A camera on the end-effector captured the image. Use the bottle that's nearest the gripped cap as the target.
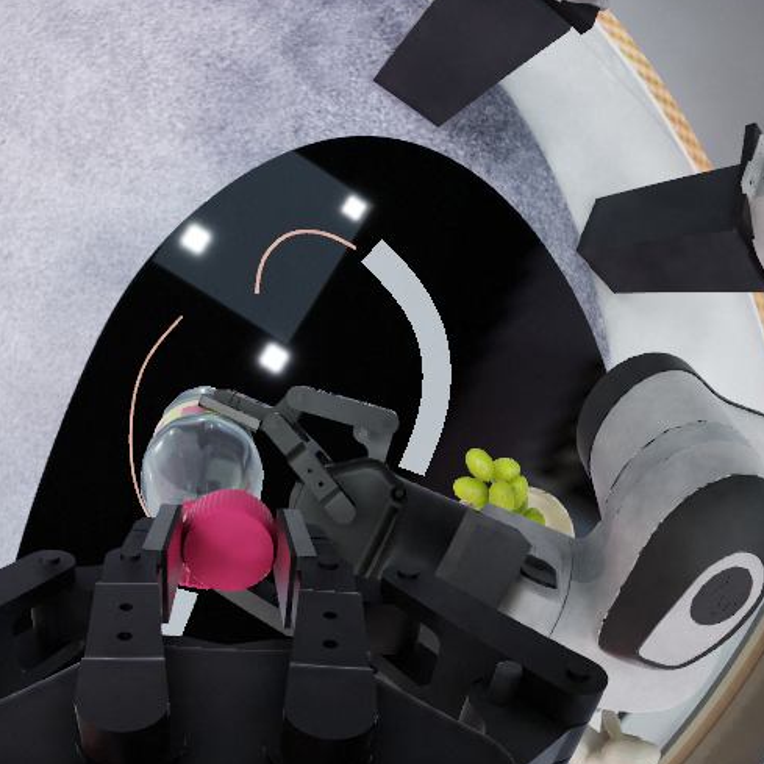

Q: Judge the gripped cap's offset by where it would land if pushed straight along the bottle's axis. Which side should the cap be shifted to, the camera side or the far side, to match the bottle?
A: The far side, 12 mm.

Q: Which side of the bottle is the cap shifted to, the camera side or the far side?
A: The camera side, 12 mm.

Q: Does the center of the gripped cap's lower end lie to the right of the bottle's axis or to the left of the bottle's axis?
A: right

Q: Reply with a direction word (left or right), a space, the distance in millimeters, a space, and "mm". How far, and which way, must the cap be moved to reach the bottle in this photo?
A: left 10 mm

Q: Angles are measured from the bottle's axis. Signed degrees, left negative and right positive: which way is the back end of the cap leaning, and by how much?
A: -4°

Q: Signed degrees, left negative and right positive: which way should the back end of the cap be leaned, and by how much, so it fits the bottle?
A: +4°

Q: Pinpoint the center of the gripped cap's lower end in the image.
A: [229, 532]

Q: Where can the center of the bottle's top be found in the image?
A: [200, 559]

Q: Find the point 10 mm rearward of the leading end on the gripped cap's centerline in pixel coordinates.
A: [228, 544]

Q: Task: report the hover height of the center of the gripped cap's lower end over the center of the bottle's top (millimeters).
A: 4 mm

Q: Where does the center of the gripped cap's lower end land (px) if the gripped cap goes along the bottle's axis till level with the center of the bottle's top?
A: [228, 527]

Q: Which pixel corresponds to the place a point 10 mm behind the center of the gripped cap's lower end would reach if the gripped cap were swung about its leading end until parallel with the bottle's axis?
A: [231, 545]
